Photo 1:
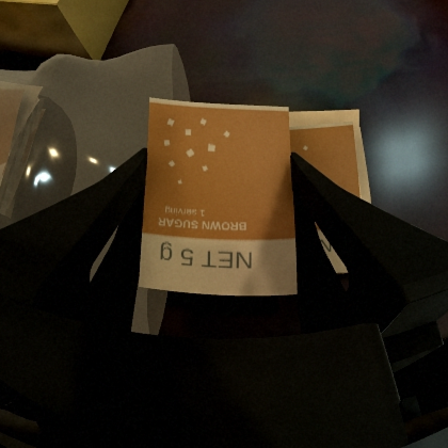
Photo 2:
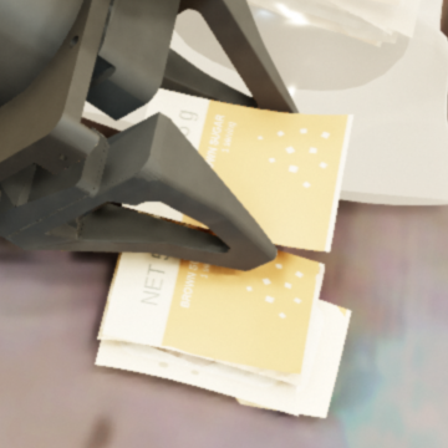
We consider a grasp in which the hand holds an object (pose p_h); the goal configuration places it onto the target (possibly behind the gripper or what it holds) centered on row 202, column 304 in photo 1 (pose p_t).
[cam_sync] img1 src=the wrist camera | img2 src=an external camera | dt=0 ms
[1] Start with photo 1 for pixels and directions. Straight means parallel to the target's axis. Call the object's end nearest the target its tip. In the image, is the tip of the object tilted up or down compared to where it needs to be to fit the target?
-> up
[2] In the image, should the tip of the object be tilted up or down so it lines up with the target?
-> down
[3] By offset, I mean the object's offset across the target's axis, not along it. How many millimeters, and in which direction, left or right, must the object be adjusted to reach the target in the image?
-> 28.7 mm, right
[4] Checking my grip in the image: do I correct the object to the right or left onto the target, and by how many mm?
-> Right, 28.7 mm
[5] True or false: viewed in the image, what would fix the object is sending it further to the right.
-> True
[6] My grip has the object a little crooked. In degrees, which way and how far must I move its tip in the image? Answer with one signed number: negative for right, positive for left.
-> -4.7°
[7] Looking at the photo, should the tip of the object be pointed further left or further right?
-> It should be pointed further right.
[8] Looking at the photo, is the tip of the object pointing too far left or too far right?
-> It's pointing too far left.
